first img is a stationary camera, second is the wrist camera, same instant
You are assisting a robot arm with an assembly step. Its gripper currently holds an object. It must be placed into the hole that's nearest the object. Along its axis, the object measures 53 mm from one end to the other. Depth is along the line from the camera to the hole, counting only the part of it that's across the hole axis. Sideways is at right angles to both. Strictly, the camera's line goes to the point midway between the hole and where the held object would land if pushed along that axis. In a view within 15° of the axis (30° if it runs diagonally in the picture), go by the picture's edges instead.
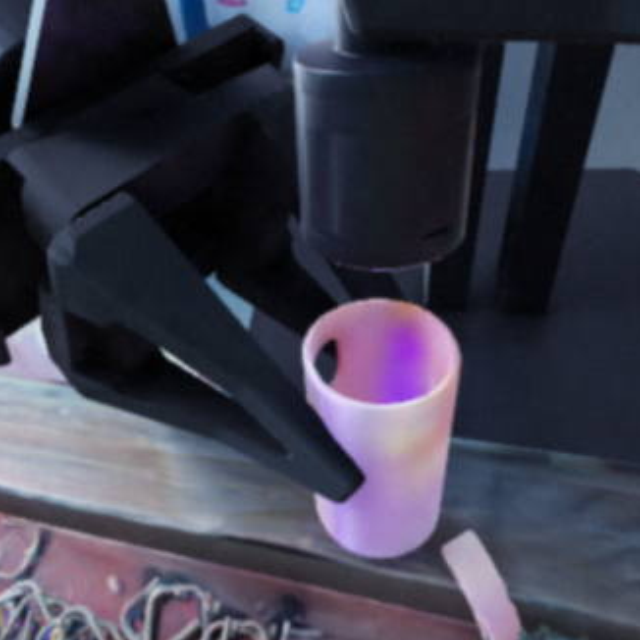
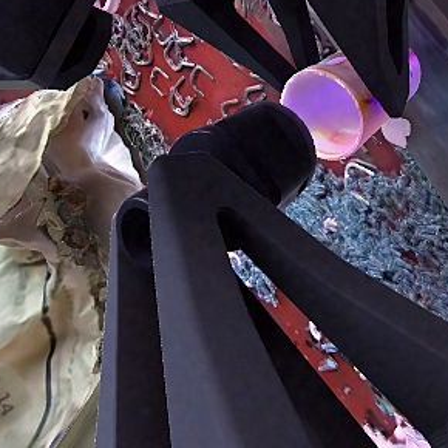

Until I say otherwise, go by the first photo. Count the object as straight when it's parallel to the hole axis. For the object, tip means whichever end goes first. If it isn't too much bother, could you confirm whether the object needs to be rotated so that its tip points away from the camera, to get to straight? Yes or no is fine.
Yes

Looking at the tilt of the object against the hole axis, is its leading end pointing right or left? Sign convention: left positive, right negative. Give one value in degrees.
-0.2

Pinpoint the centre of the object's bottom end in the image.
(380, 233)

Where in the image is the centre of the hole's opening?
(379, 349)

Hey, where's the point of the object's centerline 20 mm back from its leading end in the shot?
(382, 120)

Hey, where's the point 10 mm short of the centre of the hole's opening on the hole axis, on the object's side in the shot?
(380, 313)

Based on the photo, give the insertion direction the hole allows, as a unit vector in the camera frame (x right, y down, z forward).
[0.15, 0.74, 0.66]

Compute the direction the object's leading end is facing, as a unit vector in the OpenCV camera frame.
[0.12, 0.84, 0.52]

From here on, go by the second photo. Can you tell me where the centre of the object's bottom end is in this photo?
(271, 148)

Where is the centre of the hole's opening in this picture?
(319, 115)

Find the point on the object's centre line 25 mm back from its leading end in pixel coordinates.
(223, 180)

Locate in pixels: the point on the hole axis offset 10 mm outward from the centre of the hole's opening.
(304, 126)

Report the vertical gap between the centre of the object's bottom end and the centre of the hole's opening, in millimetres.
28.8

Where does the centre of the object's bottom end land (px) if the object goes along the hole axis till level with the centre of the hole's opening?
(320, 113)

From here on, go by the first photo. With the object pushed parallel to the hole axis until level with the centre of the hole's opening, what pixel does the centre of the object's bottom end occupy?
(378, 347)
